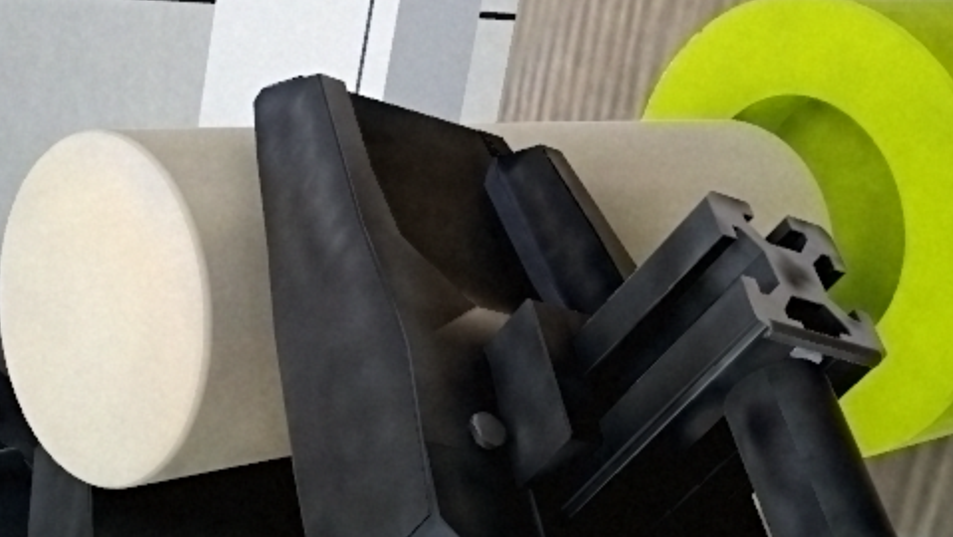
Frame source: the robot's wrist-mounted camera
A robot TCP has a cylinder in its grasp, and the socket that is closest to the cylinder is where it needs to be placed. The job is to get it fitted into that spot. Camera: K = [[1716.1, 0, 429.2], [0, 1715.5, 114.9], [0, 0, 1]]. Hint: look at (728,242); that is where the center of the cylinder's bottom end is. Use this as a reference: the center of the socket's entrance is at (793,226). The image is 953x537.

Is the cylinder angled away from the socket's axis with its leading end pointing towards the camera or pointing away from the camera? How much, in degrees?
Away, 7 deg
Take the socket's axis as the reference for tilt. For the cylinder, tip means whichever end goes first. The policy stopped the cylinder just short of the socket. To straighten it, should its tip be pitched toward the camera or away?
Its tip should be pitched toward the camera.
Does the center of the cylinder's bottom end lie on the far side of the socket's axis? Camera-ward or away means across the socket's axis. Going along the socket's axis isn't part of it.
Yes
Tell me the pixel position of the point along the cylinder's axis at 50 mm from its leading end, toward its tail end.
(434,272)
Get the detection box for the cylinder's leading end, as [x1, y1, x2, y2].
[630, 119, 836, 365]
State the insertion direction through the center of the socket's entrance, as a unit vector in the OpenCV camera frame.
[0.77, -0.04, 0.63]
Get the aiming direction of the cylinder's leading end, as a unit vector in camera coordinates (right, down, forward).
[0.70, -0.01, 0.72]
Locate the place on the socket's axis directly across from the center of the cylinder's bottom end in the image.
(755,231)
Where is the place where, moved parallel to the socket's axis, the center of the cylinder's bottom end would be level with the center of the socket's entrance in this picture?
(765,237)
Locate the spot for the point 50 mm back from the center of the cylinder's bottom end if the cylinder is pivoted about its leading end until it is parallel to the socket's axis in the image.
(397,285)
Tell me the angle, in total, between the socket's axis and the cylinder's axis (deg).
7 deg
